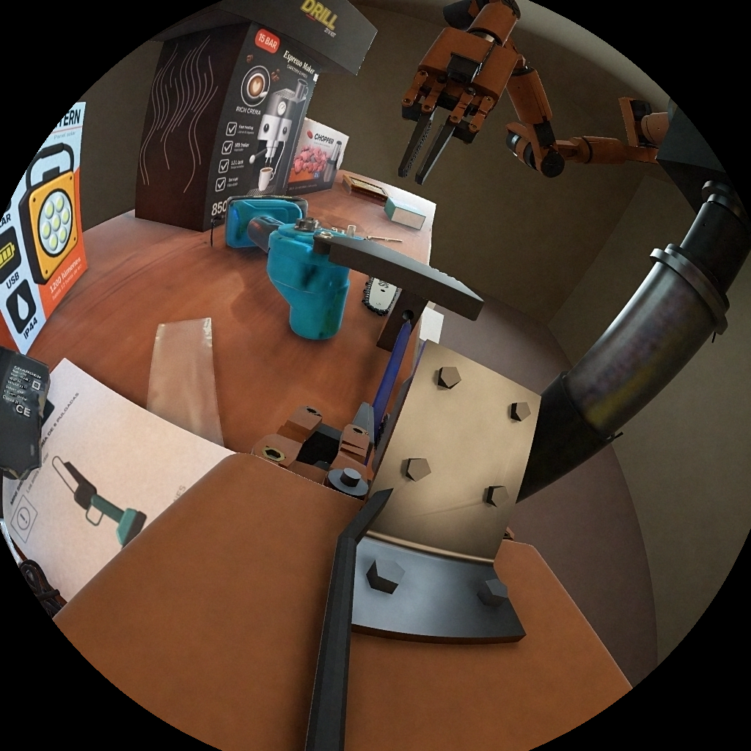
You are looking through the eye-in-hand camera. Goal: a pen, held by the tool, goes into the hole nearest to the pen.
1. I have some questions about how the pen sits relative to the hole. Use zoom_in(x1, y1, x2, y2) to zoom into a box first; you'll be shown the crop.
zoom_in(380, 270, 480, 370)
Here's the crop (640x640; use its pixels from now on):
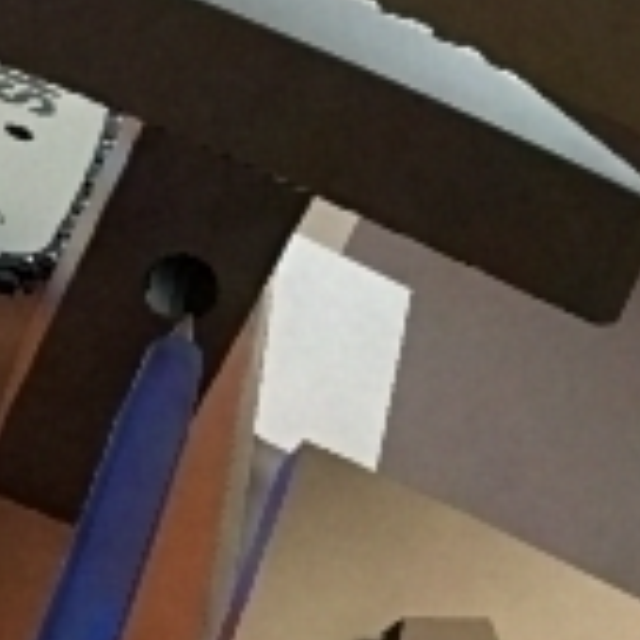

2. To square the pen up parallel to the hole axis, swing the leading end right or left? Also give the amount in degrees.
left, 4°

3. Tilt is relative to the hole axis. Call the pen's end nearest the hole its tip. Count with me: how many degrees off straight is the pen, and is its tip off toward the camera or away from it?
12 degrees, toward the camera.

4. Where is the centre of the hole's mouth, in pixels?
(181, 287)

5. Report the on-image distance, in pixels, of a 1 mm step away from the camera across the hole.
6.2

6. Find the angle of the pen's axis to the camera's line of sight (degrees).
42°

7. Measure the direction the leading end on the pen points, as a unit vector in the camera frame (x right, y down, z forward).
[0.27, -0.78, 0.57]

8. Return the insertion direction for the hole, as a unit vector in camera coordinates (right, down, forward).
[0.20, -0.65, 0.73]

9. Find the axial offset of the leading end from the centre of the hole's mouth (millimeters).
8 mm

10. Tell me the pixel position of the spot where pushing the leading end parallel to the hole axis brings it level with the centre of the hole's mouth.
(193, 290)

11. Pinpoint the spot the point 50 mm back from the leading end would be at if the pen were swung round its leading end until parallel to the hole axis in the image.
(144, 537)
